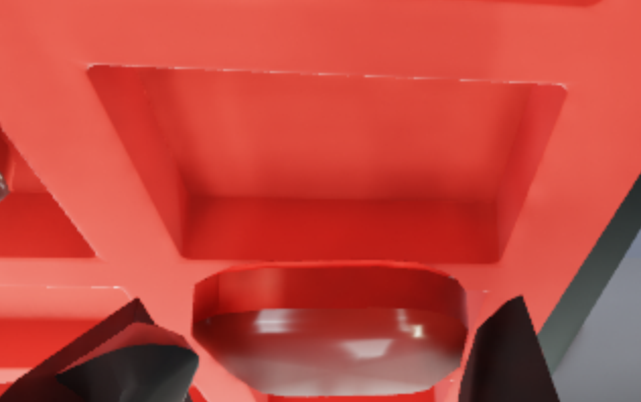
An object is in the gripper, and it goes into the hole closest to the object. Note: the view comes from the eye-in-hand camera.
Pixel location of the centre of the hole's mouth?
[340, 190]
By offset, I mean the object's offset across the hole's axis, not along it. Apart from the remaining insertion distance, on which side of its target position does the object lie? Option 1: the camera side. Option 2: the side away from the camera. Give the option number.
2
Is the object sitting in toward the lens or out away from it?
out
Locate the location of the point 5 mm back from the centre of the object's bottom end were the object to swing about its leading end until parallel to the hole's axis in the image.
[338, 337]
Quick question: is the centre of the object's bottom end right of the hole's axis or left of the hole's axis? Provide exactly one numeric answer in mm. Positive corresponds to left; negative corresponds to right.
0.2
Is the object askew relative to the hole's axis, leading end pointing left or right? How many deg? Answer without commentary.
0 deg
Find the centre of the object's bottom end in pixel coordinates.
[338, 301]
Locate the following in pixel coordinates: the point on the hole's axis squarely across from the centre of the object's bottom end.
[340, 294]
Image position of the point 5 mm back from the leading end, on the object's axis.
[338, 337]
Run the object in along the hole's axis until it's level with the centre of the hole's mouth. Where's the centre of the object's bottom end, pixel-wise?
[339, 199]
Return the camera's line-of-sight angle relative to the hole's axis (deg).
63 deg
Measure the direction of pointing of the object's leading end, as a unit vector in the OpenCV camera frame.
[-0.03, -0.95, 0.31]
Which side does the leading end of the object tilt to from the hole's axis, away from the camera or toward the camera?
Toward
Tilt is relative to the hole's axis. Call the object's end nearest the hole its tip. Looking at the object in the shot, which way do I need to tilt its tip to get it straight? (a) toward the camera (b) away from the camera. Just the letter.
b
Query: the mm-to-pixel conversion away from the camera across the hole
3.4
